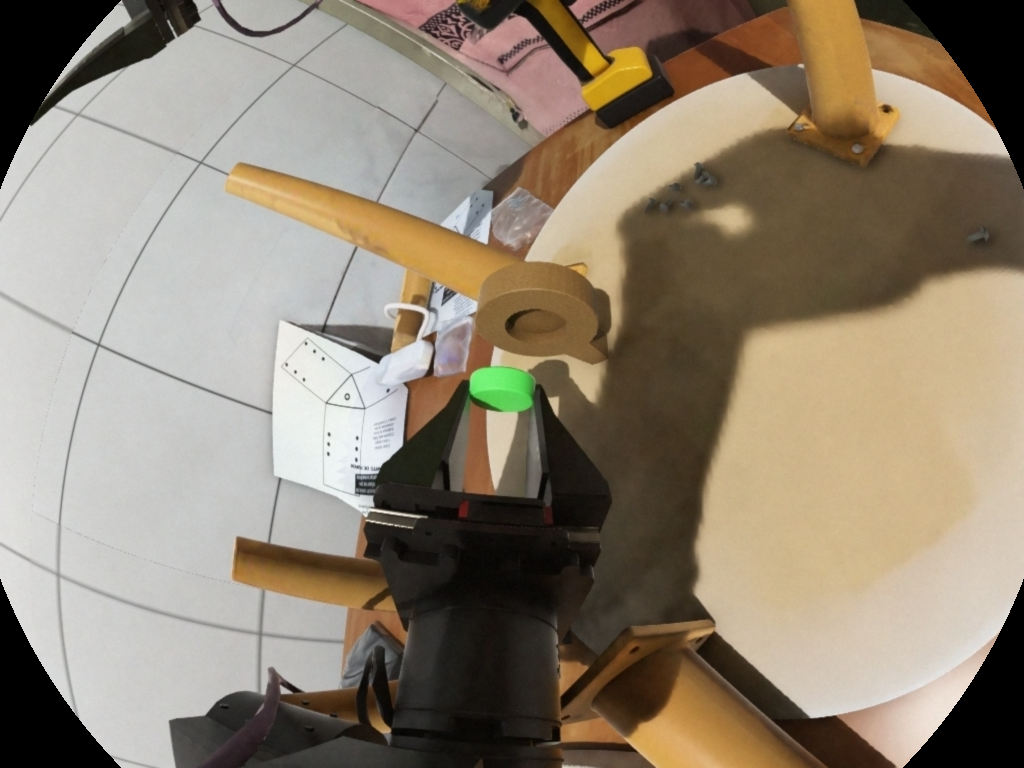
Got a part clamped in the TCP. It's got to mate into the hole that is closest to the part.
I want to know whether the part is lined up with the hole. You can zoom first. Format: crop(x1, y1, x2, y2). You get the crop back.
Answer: crop(410, 240, 600, 430)
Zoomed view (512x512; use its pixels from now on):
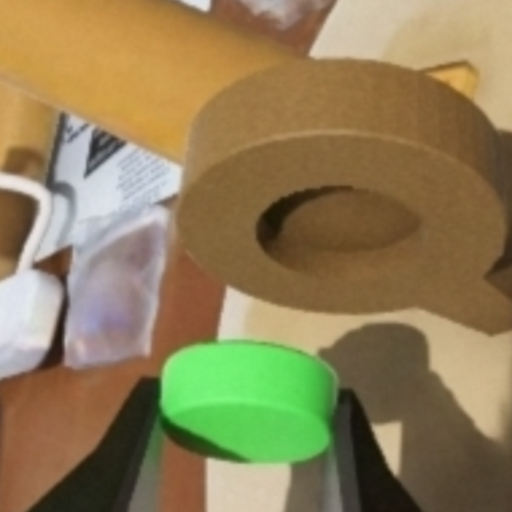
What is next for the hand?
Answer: Move the part 1.57 cm right and 0.33 cm closer to the camera. Then guide it straight in.
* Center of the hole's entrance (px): [341, 236]
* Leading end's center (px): [250, 378]
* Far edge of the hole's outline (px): [335, 280]
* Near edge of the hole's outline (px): [347, 186]
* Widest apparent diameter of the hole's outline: 172 px
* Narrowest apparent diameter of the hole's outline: 93 px
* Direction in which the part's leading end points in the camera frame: [0.06, -0.92, 0.39]
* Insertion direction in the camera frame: [0.07, -0.91, 0.41]
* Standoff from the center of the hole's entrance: 3.10 cm
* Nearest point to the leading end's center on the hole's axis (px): [334, 376]
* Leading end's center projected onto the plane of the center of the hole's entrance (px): [262, 240]
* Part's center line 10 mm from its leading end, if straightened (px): [246, 427]
